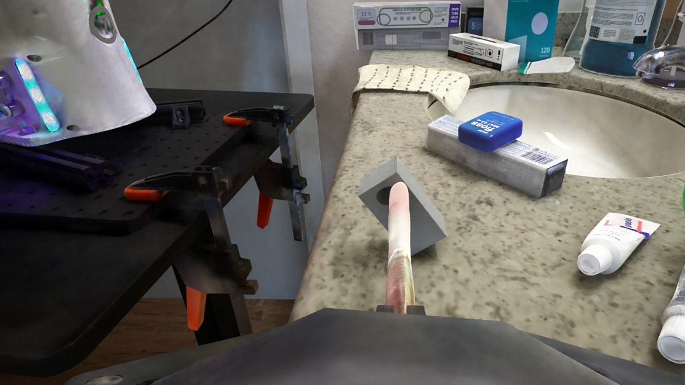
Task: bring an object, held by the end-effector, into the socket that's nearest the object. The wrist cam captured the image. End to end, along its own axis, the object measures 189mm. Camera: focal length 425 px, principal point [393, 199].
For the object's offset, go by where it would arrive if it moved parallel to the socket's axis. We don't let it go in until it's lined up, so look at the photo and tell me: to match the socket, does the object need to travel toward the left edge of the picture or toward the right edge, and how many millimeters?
Toward the left edge, 7 mm
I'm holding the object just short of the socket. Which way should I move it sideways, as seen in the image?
Left.
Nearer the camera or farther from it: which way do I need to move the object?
Farther from it.
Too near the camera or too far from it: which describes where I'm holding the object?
Too near the camera.
